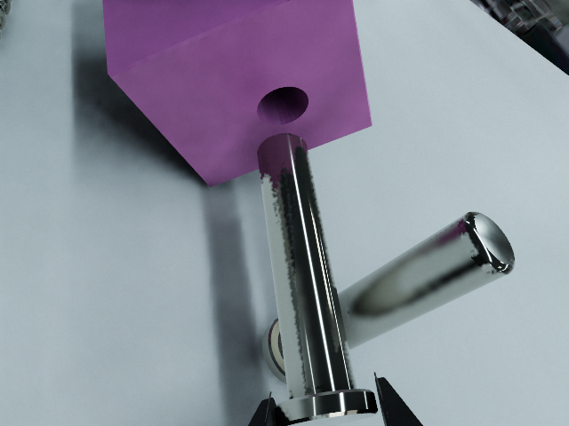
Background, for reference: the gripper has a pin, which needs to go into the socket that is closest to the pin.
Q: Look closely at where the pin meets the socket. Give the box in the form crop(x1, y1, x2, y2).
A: crop(180, 40, 450, 310)
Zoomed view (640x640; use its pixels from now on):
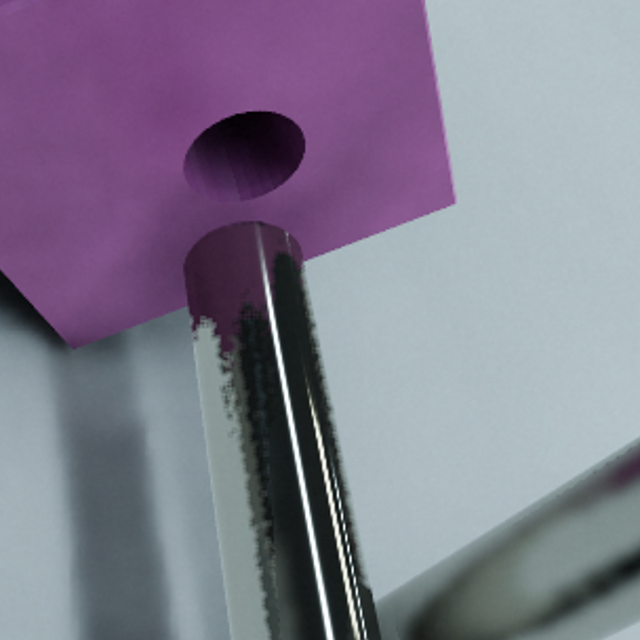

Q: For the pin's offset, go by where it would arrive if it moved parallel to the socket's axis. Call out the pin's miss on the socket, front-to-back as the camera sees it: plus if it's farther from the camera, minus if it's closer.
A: +4 mm

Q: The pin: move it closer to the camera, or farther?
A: Closer

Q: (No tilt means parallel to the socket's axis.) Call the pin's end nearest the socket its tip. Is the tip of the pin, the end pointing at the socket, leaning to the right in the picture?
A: Yes

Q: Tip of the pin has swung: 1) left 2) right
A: 2

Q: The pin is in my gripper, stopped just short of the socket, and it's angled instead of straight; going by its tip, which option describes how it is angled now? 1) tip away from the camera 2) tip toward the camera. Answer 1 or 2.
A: 1

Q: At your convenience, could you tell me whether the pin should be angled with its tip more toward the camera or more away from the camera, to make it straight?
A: Toward

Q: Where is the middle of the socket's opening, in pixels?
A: (244, 158)

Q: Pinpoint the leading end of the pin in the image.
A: (241, 255)

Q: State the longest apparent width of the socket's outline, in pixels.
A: 126

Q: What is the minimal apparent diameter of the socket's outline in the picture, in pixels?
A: 85

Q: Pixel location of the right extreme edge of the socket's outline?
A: (305, 138)

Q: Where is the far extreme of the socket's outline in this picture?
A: (256, 197)

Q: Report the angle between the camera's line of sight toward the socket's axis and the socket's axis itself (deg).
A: 49

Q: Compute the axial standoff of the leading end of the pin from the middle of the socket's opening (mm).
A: 8

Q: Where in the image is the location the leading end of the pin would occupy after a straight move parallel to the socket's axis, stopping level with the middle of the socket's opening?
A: (222, 193)

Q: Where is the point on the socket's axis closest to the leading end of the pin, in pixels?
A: (265, 221)
